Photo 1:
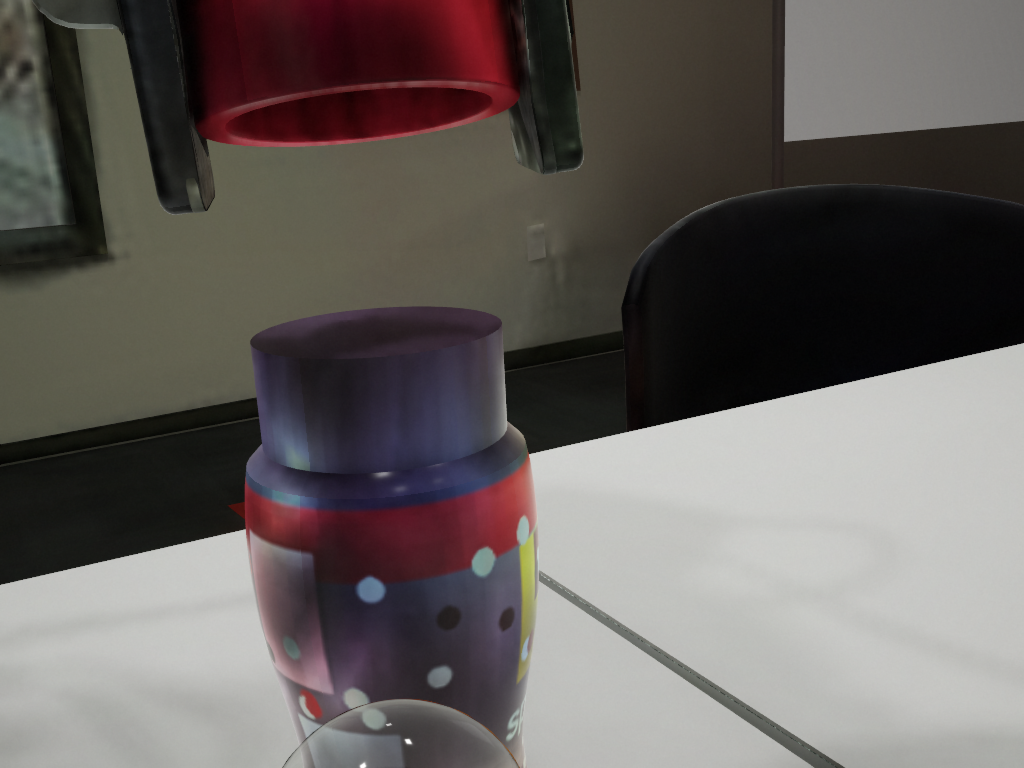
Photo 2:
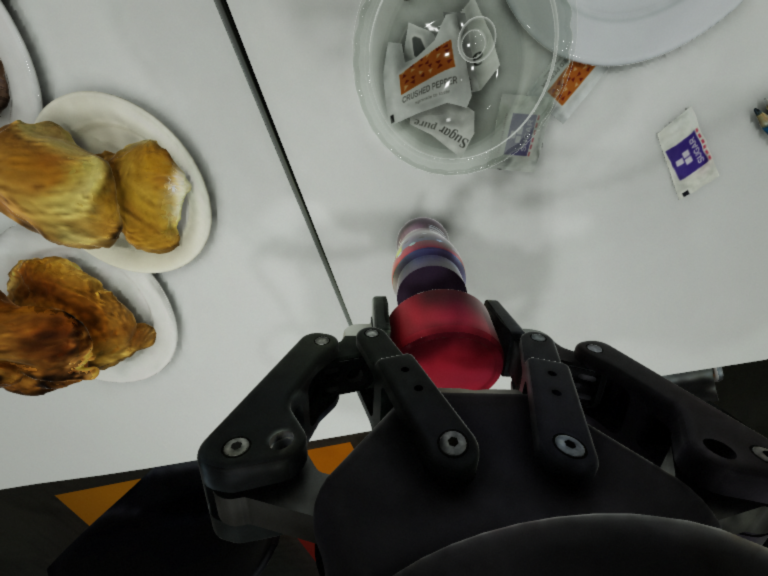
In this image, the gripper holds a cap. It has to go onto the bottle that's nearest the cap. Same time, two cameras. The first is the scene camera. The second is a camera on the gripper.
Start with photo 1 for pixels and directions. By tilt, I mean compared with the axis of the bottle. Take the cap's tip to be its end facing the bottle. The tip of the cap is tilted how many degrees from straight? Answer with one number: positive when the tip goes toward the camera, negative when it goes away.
+10°
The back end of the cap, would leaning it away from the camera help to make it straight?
No
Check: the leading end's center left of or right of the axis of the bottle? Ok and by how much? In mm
0 mm
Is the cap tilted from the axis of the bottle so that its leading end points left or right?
Right
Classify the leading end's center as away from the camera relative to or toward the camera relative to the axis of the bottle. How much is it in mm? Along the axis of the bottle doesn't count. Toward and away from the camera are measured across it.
0 mm
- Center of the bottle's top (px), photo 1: (378, 329)
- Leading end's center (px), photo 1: (361, 117)
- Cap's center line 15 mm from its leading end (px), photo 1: (348, 22)
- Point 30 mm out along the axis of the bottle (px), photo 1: (362, 147)
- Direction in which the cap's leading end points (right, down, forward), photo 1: [0.13, 0.99, 0.08]
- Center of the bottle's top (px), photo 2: (431, 297)
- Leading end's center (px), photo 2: (437, 329)
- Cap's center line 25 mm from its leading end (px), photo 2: (443, 368)
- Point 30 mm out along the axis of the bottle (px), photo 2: (436, 324)
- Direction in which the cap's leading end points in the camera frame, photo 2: [0.01, -0.59, 0.80]
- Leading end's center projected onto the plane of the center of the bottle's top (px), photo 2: (431, 297)
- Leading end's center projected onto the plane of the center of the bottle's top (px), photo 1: (379, 330)
